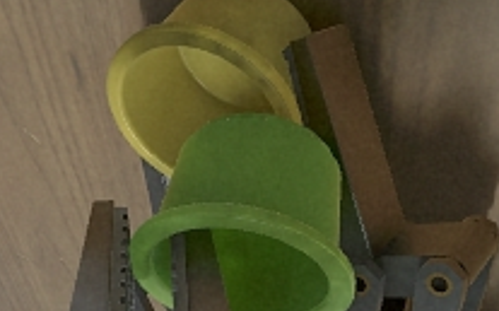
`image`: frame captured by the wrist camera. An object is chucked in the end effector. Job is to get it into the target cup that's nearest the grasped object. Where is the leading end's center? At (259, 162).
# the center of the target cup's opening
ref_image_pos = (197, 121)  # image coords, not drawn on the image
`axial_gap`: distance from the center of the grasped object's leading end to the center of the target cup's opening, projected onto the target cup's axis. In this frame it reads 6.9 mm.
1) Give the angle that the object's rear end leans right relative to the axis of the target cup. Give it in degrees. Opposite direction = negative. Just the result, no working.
+14

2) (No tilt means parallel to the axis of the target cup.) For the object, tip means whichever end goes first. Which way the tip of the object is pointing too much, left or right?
It points too much to the left.

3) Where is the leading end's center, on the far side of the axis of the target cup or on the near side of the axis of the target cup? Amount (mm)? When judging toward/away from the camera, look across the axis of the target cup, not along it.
6.0 mm to the near side

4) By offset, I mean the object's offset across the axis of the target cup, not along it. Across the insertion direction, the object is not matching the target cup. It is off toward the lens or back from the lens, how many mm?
Toward the lens, 6.0 mm.

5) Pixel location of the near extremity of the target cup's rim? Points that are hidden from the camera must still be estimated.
(227, 62)

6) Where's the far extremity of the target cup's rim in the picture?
(172, 169)

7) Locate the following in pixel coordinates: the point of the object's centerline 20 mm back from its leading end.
(247, 229)

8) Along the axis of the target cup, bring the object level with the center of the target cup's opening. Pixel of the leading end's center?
(269, 144)

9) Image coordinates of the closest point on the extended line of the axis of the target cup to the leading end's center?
(186, 138)
